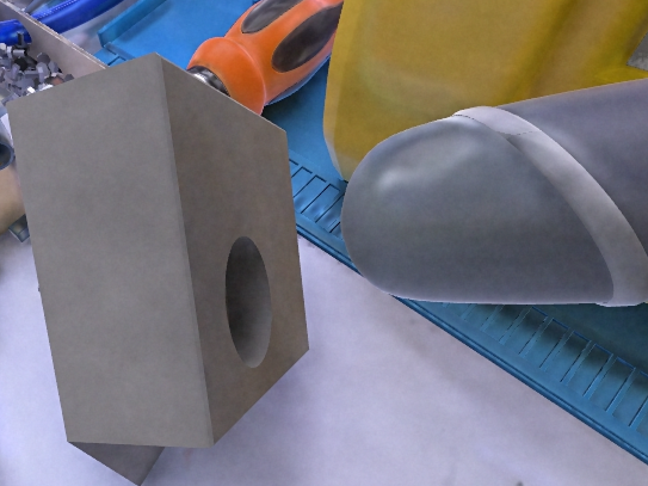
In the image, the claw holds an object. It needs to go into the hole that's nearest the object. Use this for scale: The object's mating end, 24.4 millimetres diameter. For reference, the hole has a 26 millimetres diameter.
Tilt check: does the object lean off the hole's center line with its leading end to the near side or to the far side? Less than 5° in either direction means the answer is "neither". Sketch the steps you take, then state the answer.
If it were straight, the object would be seen about 81° from end-on
It's seen about 73° from end-on
Its tail end leans 81 - 73 = 8° to the near side, so its leading end points to the far side
So: Far side
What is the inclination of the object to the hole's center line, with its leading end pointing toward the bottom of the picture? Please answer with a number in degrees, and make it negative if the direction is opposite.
-3
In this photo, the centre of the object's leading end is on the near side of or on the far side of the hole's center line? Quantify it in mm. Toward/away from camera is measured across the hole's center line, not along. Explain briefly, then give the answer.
Leading end at [346, 223], hole at [251, 301]
Gap along the axis ≈ 21.4 mm
Pushed straight in, it lands at [222, 241]
Its miss has a component of 22.3 px to the near side
Scale that way ≈ 1.93 px/mm
Offset = 22.3 / 1.93 = 11.6 mm
So: Near side, 11.6 mm
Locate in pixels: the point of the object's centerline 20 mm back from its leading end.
[492, 208]
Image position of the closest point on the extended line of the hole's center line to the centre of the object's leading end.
[362, 292]
